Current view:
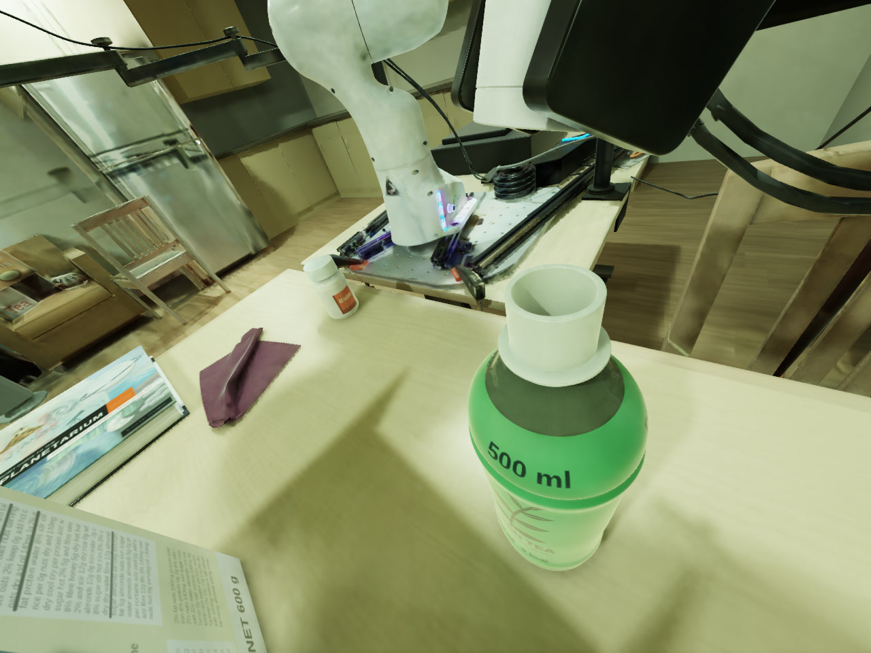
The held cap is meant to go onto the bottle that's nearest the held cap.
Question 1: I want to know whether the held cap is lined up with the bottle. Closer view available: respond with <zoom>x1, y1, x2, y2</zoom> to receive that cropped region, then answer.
<zoom>370, 10, 770, 410</zoom>
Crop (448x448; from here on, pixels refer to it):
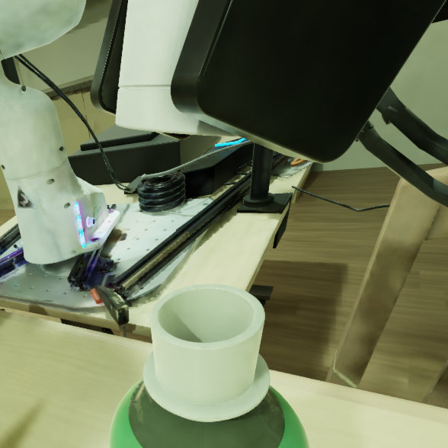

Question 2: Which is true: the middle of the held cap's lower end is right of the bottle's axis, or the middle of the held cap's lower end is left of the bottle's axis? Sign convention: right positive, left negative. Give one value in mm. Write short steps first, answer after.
Lower end at (210, 128), bottle at (204, 312)
Gap along the axis ≈ 37.2 mm
Pushed straight on, it lands at (204, 312)
Its miss has a component of 0.3 px right
Scale that way ≈ 4.55 px/mm
Offset = 0.3 / 4.55 = 0.1 mm
Answer: 0.1

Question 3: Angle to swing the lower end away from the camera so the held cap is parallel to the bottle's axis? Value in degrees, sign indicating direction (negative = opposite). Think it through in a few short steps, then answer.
If it were straight, the held cap would be seen about 79° from end-on
It's seen about 87° from end-on
Its tail end leans 87 - 79 = 8° farther from the camera, so its lower end points closer to the camera
Answer: 8

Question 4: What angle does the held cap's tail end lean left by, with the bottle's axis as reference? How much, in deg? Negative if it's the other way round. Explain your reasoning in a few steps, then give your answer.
Lower end at (210, 128)
10 mm back along its center line: (230, 42)
If it were straight, that would be at (213, 44)
The difference has a component of 18.9 px right
At about 8.12 px/mm, that's 18.9 / 8.12 = 2.3 mm
Its tail end leans asin(2.3 / 10) = 13° that way, so its lower end points left
Answer: -13

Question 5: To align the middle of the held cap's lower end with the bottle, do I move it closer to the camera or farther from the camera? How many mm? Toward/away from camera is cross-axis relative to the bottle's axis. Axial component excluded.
Farther, 0.2 mm
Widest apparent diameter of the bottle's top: 115 px
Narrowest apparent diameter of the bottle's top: 65 px
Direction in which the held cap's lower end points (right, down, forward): [-0.02, 0.78, 0.63]
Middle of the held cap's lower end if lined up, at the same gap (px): (210, 128)
